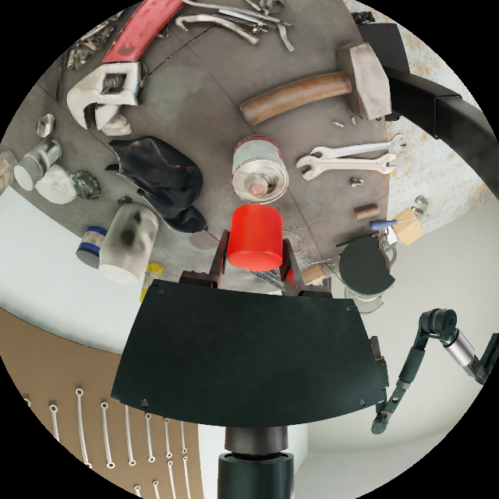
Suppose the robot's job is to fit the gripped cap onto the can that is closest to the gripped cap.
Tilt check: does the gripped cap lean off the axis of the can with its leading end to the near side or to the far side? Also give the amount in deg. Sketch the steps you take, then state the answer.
Leading end at (257, 219)
50 mm back along its center line: (254, 261)
If it were straight, that would be at (259, 258)
The difference has a component of 3.5 px to the far side
At about 0.52 px/mm, that's 3.5 / 0.52 = 6.7 mm
Its rear end leans asin(6.7 / 50) = 8° that way, so its leading end points to the near side
=> near side, 8°
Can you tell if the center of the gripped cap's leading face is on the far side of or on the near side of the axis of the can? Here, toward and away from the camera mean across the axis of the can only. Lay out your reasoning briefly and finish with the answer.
Leading end at (257, 219), can at (258, 190)
Gap along the axis ≈ 34.2 mm
Pushed straight on, it lands at (256, 199)
Its miss has a component of 9.1 px to the far side
Scale that way ≈ 0.63 px/mm
Offset = 9.1 / 0.63 = 14.4 mm
=> far side
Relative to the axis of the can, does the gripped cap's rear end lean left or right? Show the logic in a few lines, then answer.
Leading end at (257, 219)
50 mm back along its center line: (254, 261)
If it were straight, that would be at (259, 258)
The difference has a component of 5.7 px left
At about 1.03 px/mm, that's 5.7 / 1.03 = 5.5 mm
Its rear end leans asin(5.5 / 50) = 6° that way, so its leading end points right
=> left
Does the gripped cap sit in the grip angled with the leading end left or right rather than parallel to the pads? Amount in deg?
0°
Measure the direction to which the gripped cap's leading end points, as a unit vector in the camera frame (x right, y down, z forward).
[0.08, -0.90, 0.43]
